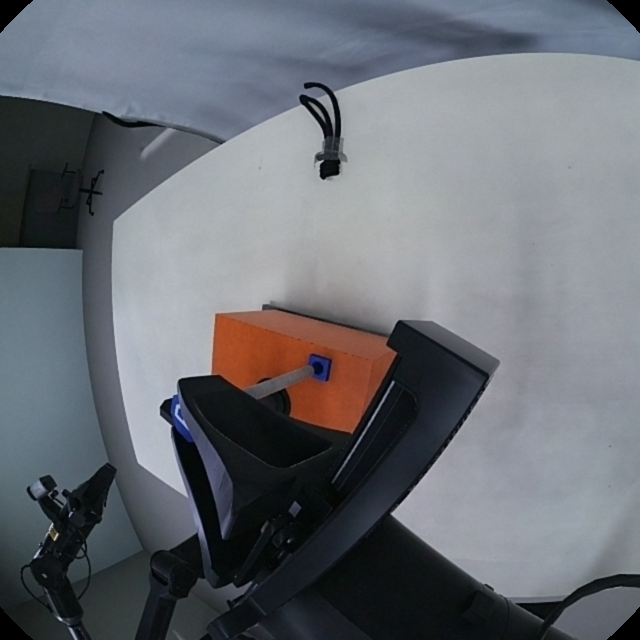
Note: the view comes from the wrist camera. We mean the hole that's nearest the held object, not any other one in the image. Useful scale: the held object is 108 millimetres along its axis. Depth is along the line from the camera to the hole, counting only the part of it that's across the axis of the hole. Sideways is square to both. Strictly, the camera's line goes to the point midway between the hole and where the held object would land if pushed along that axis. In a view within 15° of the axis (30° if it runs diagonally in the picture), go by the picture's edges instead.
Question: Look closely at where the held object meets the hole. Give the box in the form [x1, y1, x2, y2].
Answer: [260, 310, 360, 410]
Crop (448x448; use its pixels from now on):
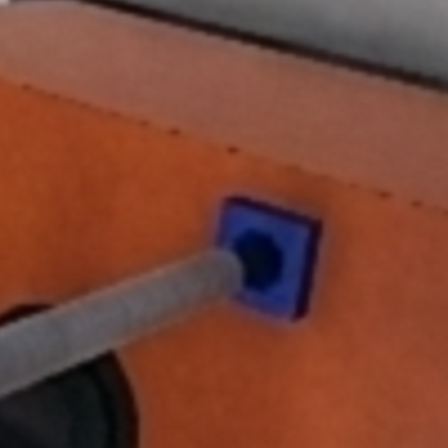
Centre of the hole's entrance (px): x=257, y=260
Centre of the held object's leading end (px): x=231, y=269
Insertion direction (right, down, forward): [0.50, -0.07, 0.86]
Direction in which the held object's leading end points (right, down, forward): [0.49, -0.07, 0.87]
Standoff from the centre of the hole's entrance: 0.0105 m
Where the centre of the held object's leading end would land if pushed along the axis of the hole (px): x=265, y=255
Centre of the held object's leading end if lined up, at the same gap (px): x=223, y=274
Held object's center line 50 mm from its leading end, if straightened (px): x=26, y=348
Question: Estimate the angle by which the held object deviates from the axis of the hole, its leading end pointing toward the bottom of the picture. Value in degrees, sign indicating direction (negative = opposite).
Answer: 0
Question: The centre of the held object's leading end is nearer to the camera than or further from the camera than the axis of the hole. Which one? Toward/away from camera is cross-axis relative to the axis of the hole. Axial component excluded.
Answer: Nearer
